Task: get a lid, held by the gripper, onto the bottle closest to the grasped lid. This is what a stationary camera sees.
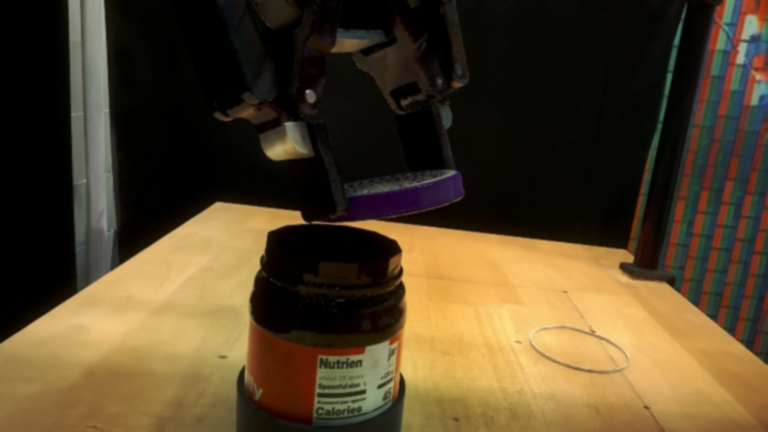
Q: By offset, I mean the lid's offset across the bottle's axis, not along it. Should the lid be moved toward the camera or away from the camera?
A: away from the camera
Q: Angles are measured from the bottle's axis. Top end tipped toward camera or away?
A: away
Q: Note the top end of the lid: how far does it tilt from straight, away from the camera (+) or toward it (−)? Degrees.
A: 5°
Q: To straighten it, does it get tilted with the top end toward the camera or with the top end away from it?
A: Top toward
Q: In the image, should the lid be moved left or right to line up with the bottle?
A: Left
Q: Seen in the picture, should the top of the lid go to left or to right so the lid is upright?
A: right
